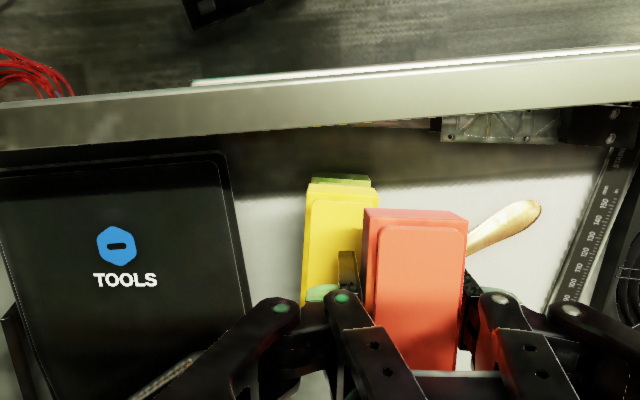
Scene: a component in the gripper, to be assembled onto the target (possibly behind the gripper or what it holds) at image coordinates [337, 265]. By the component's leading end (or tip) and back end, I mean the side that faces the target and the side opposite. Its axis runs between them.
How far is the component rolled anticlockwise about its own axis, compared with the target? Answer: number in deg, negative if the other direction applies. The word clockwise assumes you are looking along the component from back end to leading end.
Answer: +1.8
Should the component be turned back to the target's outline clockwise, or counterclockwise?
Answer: clockwise
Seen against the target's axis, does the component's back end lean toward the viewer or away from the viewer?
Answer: toward
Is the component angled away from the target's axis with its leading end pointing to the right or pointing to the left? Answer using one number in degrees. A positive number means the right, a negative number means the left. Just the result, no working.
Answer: -2.1
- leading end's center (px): x=401, y=291
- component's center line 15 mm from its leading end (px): x=409, y=307
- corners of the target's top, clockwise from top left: x=310, y=199, x=374, y=203, x=362, y=327, x=302, y=323
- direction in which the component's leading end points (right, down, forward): [0.01, -0.14, 0.99]
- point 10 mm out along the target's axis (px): x=337, y=275
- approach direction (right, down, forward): [0.03, -0.23, 0.97]
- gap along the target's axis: 25.5 mm
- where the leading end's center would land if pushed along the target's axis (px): x=391, y=265
